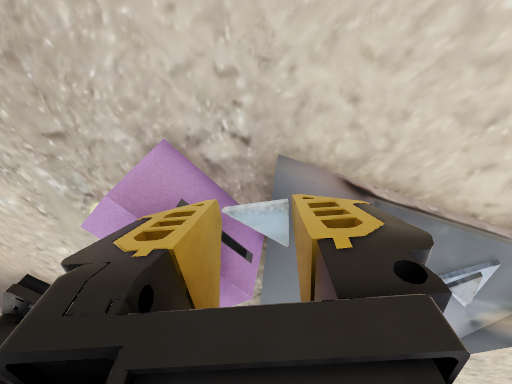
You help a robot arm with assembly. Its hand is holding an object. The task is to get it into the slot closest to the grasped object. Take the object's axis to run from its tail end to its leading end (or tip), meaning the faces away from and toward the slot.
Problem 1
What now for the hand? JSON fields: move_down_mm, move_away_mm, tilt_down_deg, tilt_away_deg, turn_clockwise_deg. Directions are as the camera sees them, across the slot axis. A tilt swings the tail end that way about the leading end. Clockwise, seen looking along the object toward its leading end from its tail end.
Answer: {"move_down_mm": -8.9, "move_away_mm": -0.8, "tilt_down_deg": 10, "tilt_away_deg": -2, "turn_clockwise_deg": 7}
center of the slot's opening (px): (218, 232)
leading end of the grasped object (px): (257, 228)
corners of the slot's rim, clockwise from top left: (188, 204), (247, 250), (245, 258), (184, 212)
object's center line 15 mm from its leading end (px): (275, 211)
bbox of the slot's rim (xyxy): [184, 204, 247, 258]
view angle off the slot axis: 46°
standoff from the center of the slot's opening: 25 mm
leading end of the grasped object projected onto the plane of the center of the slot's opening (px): (226, 245)
